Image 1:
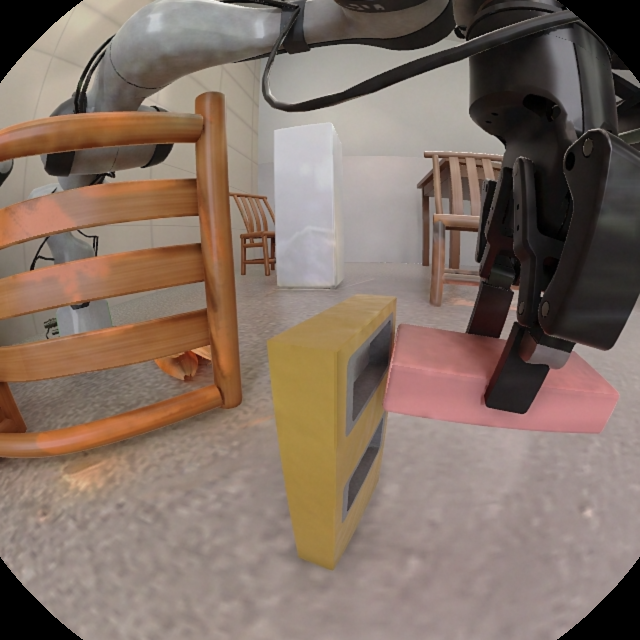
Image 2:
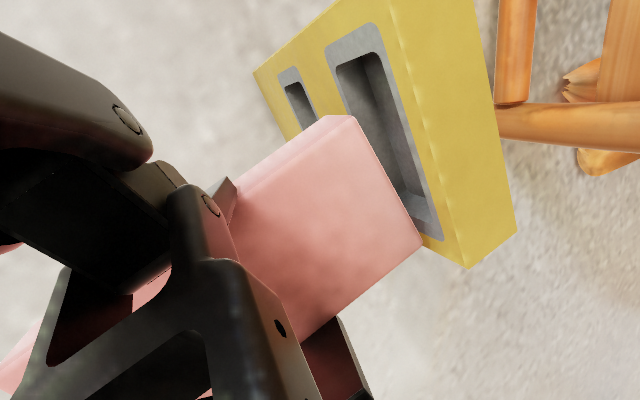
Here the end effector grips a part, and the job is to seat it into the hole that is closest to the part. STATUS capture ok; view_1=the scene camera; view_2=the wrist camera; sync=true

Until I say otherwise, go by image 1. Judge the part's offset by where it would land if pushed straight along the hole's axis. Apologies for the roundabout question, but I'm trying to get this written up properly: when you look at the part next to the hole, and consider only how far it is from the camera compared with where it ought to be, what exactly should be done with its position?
Move it closer to the camera
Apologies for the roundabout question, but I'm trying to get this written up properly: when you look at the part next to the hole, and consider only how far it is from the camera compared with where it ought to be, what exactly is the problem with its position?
It's too far from the camera
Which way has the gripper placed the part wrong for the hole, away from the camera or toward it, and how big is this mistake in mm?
Away from the camera, 11.2 mm.
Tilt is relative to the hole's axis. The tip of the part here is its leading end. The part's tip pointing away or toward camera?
toward
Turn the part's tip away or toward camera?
away
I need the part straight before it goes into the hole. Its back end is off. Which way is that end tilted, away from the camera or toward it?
Away from the camera.
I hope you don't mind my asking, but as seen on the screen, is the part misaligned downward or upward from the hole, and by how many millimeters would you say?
Upward, 2.8 mm
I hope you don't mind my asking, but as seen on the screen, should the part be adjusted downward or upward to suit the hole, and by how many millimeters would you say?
Downward, 2.8 mm
